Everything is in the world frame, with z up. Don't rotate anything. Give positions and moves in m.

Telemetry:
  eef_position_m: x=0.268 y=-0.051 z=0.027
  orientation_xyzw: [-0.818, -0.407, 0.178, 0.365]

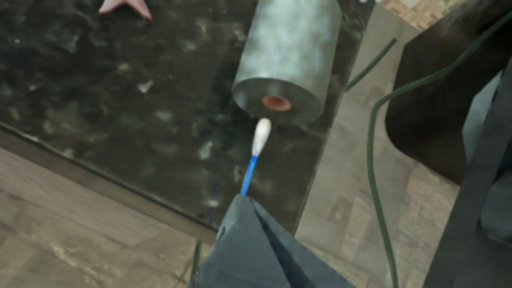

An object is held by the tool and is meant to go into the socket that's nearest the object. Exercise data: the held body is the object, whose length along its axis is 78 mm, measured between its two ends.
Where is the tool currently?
x=0.268 y=-0.051 z=0.027
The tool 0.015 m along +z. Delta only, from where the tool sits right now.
x=0.000 y=0.000 z=0.015
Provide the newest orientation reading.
[-0.818, -0.407, 0.178, 0.365]
